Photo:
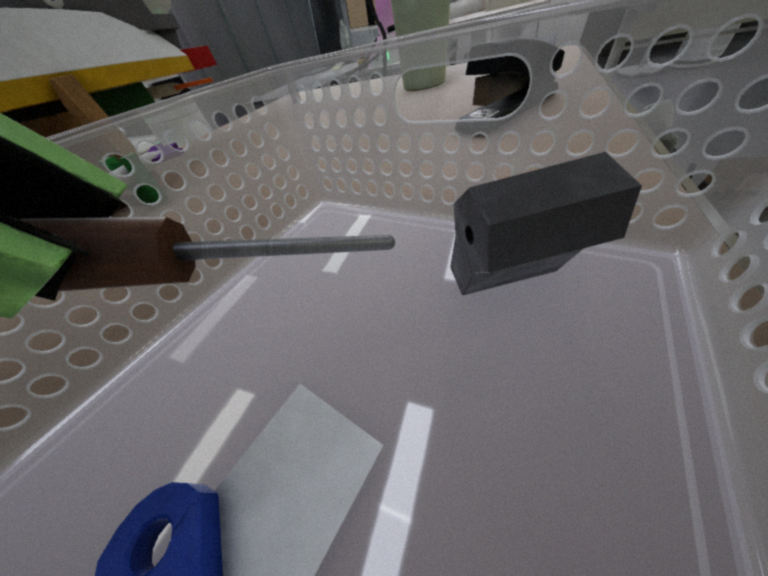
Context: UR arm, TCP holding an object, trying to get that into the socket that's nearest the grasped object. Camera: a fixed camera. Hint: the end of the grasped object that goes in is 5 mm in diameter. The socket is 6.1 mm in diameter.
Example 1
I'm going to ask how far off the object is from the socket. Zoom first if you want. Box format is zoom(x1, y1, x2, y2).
zoom(330, 140, 550, 360)
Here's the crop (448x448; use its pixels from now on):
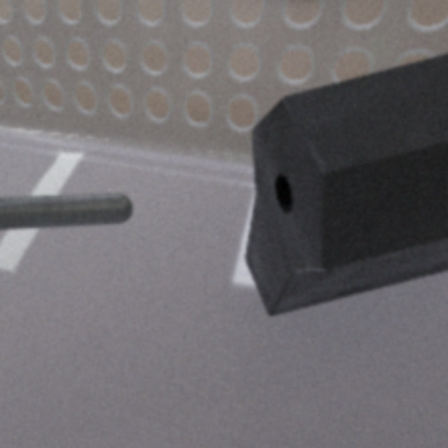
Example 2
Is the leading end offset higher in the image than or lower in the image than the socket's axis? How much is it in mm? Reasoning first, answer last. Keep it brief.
Leading end at (132, 208), socket at (283, 193)
Gap along the axis ≈ 22.6 mm
Pushed straight in, it lands at (265, 173)
Its miss has a component of 24.4 px up in the image
Scale that way ≈ 6.38 px/mm
Offset = 24.4 / 6.38 = 3.8 mm
Final answer: 3.8 mm higher
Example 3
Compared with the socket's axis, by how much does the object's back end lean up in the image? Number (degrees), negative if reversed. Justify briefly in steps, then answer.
Leading end at (132, 208)
10 mm back along its center line: (72, 210)
If it were straight, that would be at (73, 223)
The difference has a component of 12.2 px up in the image
At about 6.26 px/mm, that's 12.2 / 6.26 = 1.9 mm
Its back end leans asin(1.9 / 10) = 11° that way, so its leading end points down in the image
Final answer: 11
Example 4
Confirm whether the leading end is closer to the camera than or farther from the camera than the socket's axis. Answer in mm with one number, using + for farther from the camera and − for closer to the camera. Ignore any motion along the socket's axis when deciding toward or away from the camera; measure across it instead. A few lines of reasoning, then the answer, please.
Leading end at (132, 208), socket at (283, 193)
Gap along the axis ≈ 22.6 mm
Pushed straight in, it lands at (265, 173)
Its miss has a component of 13.8 px farther from the camera
Scale that way ≈ 2.34 px/mm
Offset = 13.8 / 2.34 = 5.9 mm
Final answer: 5.9
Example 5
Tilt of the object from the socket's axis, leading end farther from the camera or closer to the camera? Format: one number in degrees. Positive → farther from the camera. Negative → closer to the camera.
13
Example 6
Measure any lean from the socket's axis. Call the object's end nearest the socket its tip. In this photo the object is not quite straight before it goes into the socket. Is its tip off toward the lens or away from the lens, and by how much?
Away from the lens, 13°
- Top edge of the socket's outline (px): (279, 173)
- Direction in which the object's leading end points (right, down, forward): [0.97, -0.09, 0.23]
